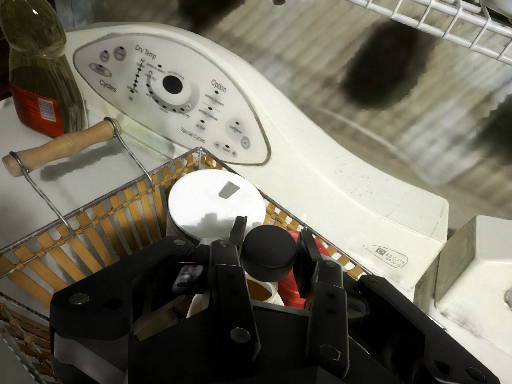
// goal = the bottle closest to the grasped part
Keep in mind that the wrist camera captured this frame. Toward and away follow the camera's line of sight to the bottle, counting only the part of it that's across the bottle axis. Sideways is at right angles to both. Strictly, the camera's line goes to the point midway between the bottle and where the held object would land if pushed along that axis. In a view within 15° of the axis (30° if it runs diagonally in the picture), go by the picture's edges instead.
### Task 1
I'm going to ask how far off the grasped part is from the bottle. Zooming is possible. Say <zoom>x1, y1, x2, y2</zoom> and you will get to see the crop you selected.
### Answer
<zoom>210, 230, 320, 340</zoom>
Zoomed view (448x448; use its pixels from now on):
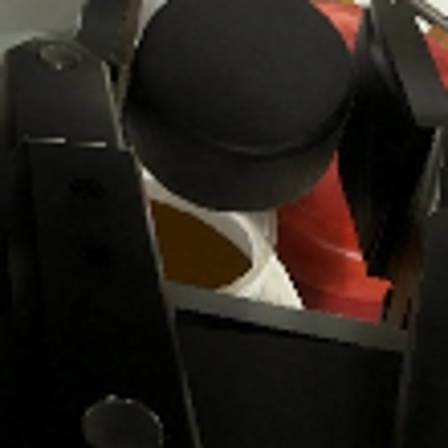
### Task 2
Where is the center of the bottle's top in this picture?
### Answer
(188, 212)
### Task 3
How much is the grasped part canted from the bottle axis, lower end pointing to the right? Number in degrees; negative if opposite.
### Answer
5.8
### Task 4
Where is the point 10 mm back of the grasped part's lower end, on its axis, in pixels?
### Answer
(244, 75)
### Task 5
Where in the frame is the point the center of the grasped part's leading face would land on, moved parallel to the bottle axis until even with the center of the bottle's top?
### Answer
(204, 174)
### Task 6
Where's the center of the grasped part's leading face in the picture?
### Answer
(231, 118)
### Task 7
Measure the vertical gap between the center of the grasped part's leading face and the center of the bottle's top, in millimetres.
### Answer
14.9
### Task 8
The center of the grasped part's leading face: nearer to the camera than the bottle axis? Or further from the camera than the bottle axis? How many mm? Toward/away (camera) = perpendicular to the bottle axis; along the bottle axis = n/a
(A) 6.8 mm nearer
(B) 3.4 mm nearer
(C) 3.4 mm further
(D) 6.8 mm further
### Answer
D
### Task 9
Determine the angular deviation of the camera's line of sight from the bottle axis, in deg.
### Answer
32.5
